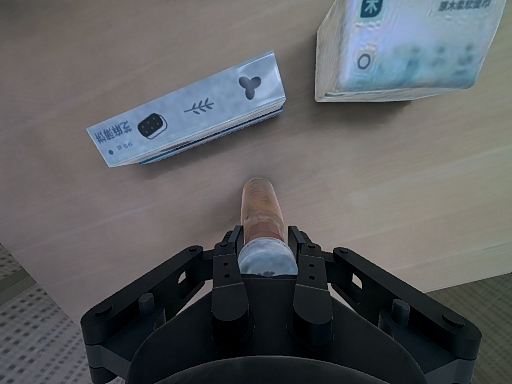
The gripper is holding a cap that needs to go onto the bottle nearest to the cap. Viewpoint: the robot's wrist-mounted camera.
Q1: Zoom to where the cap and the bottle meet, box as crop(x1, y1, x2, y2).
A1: crop(220, 170, 340, 290)
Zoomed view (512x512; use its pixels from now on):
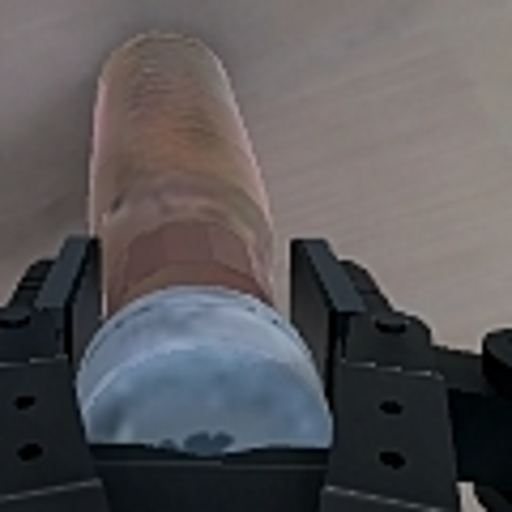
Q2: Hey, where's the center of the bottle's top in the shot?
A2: [191, 335]
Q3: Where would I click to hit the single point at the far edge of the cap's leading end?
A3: [204, 509]
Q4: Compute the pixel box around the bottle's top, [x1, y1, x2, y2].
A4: [103, 258, 279, 407]
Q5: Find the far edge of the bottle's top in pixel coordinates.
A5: [196, 409]
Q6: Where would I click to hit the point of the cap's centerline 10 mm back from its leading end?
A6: [199, 438]
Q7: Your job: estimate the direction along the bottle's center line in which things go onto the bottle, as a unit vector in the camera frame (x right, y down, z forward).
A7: [0.01, -0.30, 0.96]
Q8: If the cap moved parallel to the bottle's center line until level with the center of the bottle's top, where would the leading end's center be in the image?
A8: [191, 321]
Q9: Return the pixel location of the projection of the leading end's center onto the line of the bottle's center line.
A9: [196, 415]
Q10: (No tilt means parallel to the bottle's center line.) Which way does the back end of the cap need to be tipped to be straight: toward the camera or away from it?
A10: The back end needs to be tipped away from the camera.
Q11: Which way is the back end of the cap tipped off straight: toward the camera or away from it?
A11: The back end is tipped toward the camera.
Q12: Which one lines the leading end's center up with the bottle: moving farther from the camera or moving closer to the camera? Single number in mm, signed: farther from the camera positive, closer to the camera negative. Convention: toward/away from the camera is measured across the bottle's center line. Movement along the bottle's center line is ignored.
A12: 3.2
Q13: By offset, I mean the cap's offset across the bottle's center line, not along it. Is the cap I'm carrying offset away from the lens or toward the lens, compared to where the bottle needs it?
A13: It's offset toward the lens.
